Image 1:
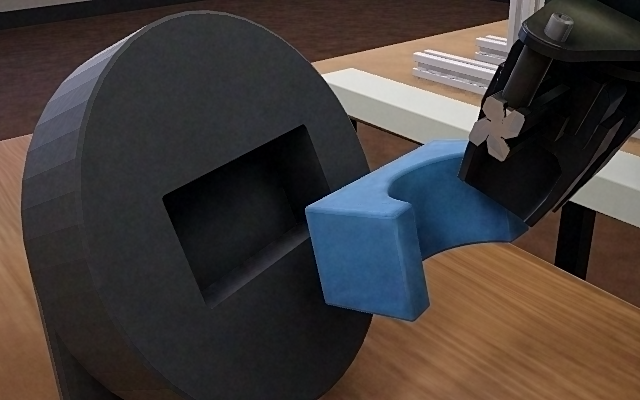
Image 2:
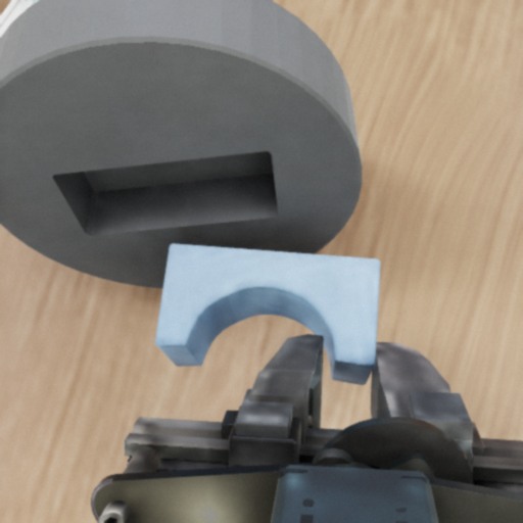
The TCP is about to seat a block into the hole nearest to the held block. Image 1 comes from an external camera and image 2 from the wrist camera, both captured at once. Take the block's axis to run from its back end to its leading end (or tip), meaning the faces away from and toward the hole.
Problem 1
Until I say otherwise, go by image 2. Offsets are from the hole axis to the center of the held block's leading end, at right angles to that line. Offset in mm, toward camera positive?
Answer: -12.6 mm
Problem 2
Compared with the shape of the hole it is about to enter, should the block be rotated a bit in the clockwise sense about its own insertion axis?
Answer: No
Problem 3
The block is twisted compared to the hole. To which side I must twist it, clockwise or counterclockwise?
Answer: Counterclockwise
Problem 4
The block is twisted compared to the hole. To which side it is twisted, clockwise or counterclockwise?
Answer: Clockwise
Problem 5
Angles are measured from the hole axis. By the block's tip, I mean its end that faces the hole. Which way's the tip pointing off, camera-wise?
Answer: Toward the camera.
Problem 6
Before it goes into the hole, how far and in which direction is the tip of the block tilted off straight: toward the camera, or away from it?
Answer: 12° toward the camera
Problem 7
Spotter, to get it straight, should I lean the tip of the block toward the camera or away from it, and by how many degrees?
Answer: Away from the camera, 12°
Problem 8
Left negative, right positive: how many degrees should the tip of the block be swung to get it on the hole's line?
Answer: -8°
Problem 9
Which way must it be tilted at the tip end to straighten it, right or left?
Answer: left
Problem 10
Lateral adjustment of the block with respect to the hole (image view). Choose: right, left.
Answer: Left
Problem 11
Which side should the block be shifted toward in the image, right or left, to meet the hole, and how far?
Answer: Left, 32.2 mm
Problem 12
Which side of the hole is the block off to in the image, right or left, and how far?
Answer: Right, 32.2 mm
